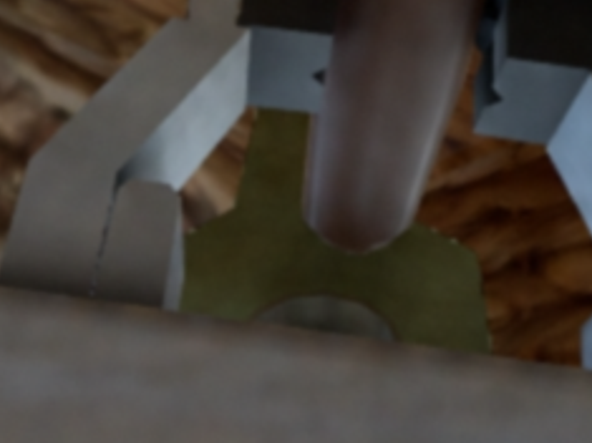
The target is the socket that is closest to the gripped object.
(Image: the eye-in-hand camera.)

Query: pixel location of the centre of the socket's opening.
(321,347)
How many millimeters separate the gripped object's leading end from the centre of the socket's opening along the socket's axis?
17 mm
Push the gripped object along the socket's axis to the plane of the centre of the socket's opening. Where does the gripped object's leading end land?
(344,269)
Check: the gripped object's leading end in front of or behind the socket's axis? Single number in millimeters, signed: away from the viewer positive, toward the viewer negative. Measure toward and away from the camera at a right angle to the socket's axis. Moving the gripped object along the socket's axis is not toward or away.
+13
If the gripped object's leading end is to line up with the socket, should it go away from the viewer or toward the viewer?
Toward
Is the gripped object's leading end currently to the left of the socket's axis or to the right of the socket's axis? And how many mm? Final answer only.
0 mm
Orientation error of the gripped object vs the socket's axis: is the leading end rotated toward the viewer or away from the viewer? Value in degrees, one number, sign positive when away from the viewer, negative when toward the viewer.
0
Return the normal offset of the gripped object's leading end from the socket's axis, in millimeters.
13 mm
